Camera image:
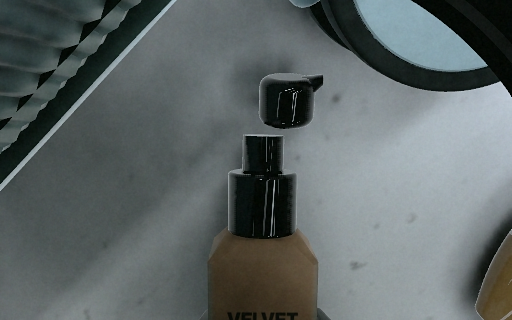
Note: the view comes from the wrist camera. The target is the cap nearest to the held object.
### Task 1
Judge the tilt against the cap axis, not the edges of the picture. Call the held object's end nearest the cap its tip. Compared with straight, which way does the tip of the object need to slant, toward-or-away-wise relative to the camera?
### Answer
Toward the camera
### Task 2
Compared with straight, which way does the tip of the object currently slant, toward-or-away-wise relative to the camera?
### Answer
Away from the camera
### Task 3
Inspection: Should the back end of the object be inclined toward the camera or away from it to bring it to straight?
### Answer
The back end should be inclined 15° away from the camera.
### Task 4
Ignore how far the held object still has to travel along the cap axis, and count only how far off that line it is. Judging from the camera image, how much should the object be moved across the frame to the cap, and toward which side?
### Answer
6 mm toward the right
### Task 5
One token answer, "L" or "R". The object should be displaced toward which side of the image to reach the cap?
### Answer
R
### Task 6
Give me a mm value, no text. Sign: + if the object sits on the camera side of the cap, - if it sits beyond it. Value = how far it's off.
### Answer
2
